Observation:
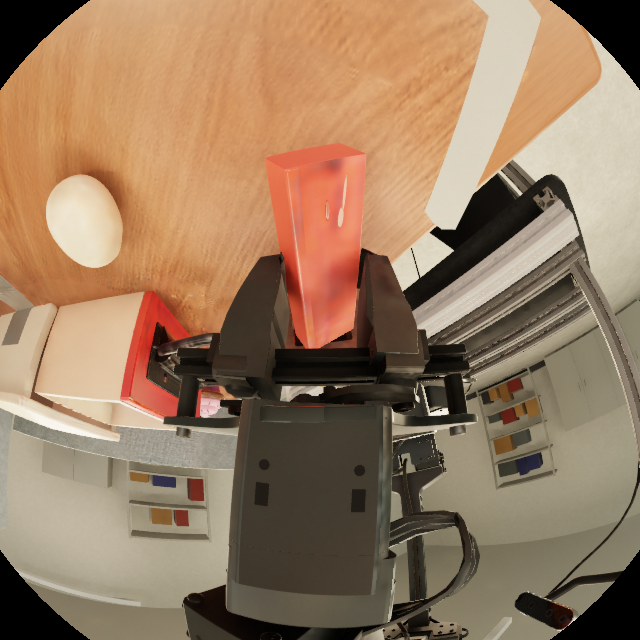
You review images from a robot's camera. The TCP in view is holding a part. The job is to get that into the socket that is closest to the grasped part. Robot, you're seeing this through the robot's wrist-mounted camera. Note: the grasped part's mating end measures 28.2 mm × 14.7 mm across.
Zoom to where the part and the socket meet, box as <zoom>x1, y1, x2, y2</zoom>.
<zoom>220, 110, 500, 390</zoom>
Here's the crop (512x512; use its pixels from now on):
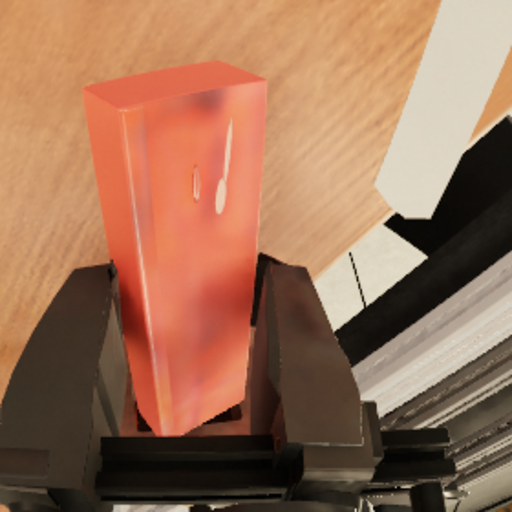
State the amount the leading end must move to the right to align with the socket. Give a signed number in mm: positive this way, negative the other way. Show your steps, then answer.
Leading end at (191, 405), socket at (186, 400)
Gap along the axis ≈ 1.4 mm
Pushed straight in, it lands at (191, 408)
Its miss has a component of 5.5 px to the right
Scale that way ≈ 3.42 px/mm
Offset = 5.5 / 3.42 = 1.6 mm
Final answer: -1.6
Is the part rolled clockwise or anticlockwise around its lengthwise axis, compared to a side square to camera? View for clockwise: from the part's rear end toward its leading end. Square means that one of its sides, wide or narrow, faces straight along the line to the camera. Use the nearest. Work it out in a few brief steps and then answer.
Across its leading end, its midline runs from (150, 427) to (230, 385)
Square to the camera, that would run from (143, 405) to (239, 406)
So it's rolled about 34° anticlockwise
Final answer: anticlockwise
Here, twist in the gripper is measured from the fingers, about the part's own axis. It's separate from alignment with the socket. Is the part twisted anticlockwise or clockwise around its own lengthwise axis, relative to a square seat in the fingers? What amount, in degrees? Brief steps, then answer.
Across its leading end, its midline runs from (150, 427) to (230, 385)
Square in the fingers, that would run from (143, 406) to (239, 405)
So it's rolled about 32° anticlockwise
Final answer: anticlockwise, 32°
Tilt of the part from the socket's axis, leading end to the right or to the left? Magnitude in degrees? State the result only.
0°
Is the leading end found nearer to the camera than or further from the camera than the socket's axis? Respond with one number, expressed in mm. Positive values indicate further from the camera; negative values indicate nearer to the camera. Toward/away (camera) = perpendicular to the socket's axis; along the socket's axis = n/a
-2.7
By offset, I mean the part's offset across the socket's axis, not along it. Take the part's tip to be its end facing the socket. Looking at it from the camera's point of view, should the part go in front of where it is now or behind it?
behind
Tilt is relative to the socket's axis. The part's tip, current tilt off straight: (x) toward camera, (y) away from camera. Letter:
x
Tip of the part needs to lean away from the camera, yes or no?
Yes
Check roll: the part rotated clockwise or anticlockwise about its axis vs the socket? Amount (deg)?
anticlockwise, 25°
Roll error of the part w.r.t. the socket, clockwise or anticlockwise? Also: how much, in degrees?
anticlockwise, 25°
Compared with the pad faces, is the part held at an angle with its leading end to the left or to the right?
left
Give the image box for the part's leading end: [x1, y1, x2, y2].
[137, 369, 244, 446]
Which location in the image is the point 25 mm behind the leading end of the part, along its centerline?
(192, 348)
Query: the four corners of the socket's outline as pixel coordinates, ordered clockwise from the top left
(131, 381), (232, 369), (243, 419), (136, 433)
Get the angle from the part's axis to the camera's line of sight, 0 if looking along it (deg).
35°
